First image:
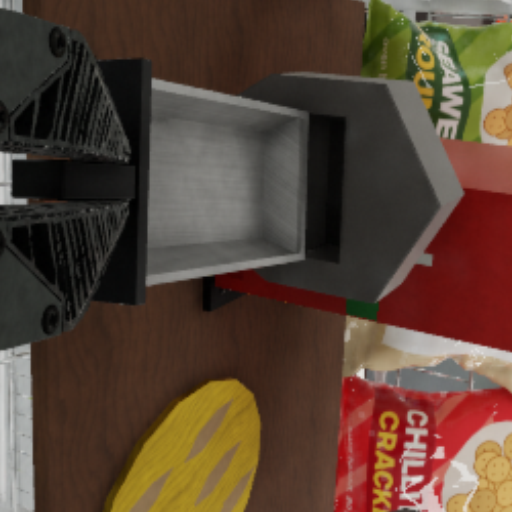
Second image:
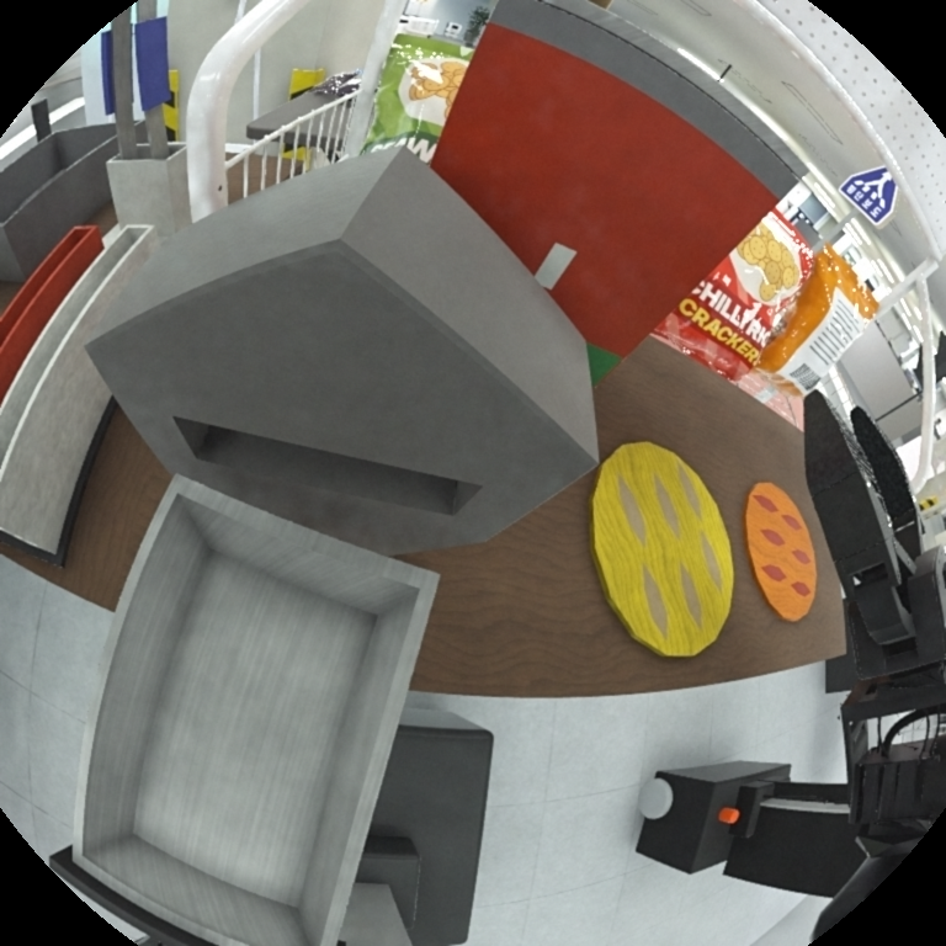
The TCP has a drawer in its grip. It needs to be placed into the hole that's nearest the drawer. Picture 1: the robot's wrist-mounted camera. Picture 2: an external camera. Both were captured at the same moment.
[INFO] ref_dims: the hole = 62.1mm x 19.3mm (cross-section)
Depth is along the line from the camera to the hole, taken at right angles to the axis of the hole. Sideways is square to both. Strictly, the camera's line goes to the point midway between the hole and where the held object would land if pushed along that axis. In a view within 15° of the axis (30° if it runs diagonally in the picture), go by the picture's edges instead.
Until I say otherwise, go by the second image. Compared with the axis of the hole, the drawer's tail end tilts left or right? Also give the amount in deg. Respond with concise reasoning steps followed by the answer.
Leading end at (301, 534)
50 mm back along its center line: (228, 753)
If it were straight, that would be at (269, 766)
The difference has a component of 42.5 px left
At about 4.9 px/mm, that's 42.5 / 4.9 = 8.7 mm
Its tail end leans asin(8.7 / 50) = 10° that way, so its leading end points right
Answer: Left, 10°

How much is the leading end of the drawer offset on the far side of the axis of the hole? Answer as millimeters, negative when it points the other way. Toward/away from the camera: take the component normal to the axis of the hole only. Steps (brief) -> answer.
The second image: leading end at (301, 534), hole at (321, 471)
The first image: leading end at (288, 185), hole at (321, 189)
Let g be the gap along the axis, d the offset away from the second image's camera, and s the offset to the right in the second image
s ≈ -1.1 mm
In the second image it looks 14.1 mm out along the axis: 0.92 g + 0.38 d = 14.1
In the first image it looks 12.4 mm out along the axis: 0.5 g + 0.74 d + 0.44 s = 12.4
Solving: g = 11.3 mm, d = 9.8 mm
Answer: 9.8

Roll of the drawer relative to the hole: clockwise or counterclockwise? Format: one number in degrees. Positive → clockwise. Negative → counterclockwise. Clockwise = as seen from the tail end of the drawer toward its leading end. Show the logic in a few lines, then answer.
Across its leading end, its midline runs from (190, 487) to (434, 581)
Matched to the hole, that would run from (185, 482) to (431, 583)
So it's rolled about 6° counterclockwise
Answer: -6

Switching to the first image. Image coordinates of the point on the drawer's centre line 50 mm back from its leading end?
(214, 183)

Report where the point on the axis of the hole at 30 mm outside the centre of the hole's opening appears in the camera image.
(284, 202)

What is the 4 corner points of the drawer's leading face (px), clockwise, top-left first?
(272, 112), (309, 111), (304, 260), (268, 257)

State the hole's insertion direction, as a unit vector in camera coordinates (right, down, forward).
[0.40, -0.17, 0.90]

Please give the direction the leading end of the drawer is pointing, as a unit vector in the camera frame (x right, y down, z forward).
[0.38, 0.00, 0.92]

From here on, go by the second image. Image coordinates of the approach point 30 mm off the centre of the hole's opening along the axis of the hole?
(290, 621)

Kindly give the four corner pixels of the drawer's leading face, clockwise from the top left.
(175, 471), (441, 573), (428, 587), (202, 501)

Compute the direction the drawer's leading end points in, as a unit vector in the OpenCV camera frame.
[0.24, -0.85, 0.48]

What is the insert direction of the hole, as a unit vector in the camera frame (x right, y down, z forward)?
[0.07, -0.90, 0.44]

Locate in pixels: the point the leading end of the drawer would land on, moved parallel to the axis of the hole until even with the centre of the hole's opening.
(312, 486)

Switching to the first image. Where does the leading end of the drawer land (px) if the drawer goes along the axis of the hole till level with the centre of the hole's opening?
(302, 181)

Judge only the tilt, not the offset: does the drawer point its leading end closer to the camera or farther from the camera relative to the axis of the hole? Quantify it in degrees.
Farther, 4°

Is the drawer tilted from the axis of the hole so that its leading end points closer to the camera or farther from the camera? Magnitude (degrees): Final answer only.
Farther, 4°
